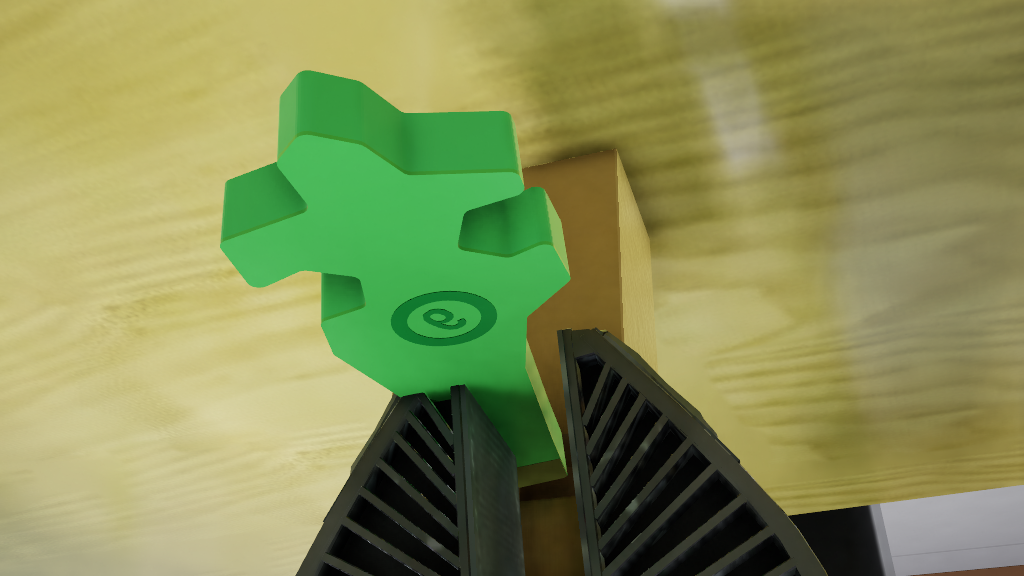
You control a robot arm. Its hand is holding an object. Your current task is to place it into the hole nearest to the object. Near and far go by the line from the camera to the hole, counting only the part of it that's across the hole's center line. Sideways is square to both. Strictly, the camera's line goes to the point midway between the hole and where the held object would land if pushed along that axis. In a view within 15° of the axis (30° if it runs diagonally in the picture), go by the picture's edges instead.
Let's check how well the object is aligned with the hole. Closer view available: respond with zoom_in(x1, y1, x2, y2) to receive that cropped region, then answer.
zoom_in(330, 250, 650, 570)
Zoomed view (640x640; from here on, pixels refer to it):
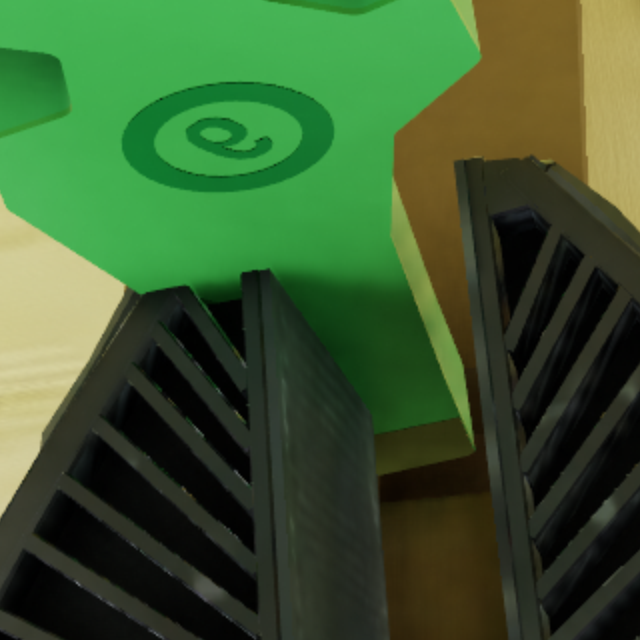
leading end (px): (388, 433)
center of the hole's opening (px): (426, 434)
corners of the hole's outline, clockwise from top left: (332, 384), (526, 360), (528, 488), (326, 508)
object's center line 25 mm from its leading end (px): (319, 303)
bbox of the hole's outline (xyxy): [326, 360, 528, 508]
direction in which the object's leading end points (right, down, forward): [0.20, 0.51, 0.84]
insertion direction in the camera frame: [0.33, 0.56, 0.76]
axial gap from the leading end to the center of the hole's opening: 3.8 mm
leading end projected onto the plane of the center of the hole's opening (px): (404, 452)
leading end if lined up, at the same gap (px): (412, 414)

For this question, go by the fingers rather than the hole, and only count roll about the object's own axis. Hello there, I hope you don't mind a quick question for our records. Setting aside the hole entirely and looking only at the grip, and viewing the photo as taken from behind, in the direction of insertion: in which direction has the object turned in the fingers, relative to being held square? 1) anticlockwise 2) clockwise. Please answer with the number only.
1

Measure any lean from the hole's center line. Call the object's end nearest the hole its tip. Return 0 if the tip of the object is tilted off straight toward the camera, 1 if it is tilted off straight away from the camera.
1

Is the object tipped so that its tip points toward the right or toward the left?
Its tip points toward the left.

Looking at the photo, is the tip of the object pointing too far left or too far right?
It's pointing too far left.

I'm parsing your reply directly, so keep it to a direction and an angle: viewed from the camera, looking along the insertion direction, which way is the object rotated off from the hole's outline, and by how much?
counterclockwise 7°

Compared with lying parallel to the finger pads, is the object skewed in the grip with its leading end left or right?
left
